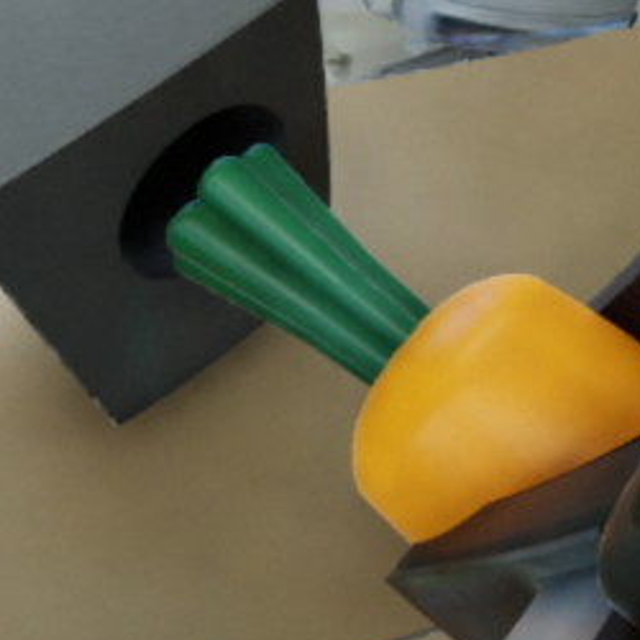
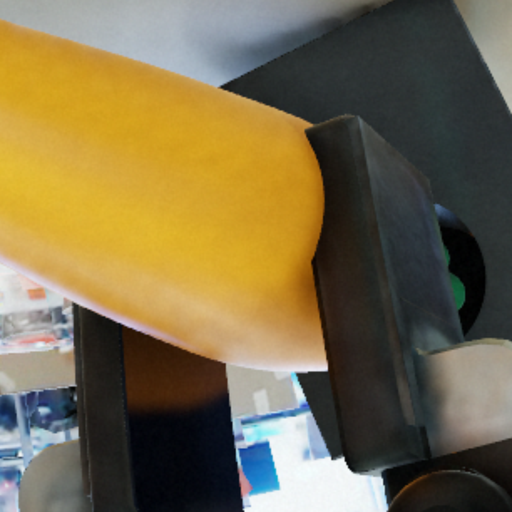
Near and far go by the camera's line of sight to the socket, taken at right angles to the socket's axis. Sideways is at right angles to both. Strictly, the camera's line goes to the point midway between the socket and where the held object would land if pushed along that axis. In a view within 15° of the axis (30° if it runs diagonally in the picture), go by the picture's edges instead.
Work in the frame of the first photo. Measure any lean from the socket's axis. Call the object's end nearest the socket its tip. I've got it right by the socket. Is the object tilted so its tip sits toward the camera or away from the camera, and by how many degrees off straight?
Tip toward the camera, 6°
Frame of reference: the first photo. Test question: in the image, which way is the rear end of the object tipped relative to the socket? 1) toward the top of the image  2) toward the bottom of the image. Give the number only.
1
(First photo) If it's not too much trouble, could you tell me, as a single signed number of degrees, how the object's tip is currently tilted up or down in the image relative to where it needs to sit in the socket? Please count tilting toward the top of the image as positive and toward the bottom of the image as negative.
-4°
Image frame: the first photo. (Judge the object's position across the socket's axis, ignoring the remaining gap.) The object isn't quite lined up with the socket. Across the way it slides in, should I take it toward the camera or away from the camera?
away
